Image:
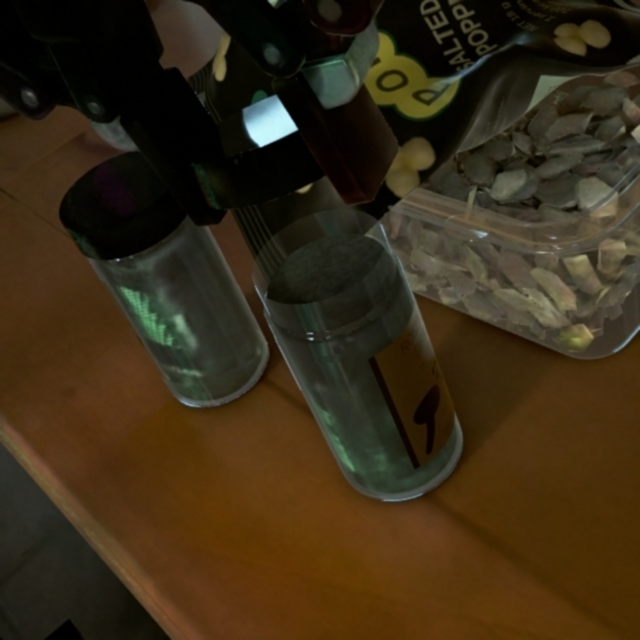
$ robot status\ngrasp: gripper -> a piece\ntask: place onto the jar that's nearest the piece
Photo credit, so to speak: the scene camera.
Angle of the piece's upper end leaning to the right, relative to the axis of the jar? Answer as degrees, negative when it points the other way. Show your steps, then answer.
Lower end at [285, 166]
10 mm back along its center line: [270, 130]
If it were straight, that would be at [272, 134]
The difference has a component of 0.4 px to the left
At about 3.99 px/mm, that's 0.4 / 3.99 = 0.1 mm
Its upper end leans asin(0.1 / 10) = 1° that way, so its lower end points to the right
Answer: -1

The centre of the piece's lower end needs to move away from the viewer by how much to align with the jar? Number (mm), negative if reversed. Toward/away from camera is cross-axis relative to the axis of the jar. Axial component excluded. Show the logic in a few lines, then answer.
Lower end at [285, 166], jar at [327, 276]
Gap along the axis ≈ 40.8 mm
Pushed straight on, it lands at [334, 281]
Its miss has a component of 7.5 px toward the viewer
Scale that way ≈ 2.19 px/mm
Offset = 7.5 / 2.19 = 3.4 mm
Answer: 3.4

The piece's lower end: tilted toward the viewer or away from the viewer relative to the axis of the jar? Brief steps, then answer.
If it were straight, the piece would be seen about 58° from end-on
It's seen about 73° from end-on
Its upper end leans 73 - 58 = 15° away from the viewer, so its lower end points toward the viewer
Answer: Toward

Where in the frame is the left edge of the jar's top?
[267, 301]

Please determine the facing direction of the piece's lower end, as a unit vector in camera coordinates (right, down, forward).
[0.37, 0.82, 0.43]

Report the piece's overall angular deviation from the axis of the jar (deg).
15

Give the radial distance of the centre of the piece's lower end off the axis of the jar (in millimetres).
3.7
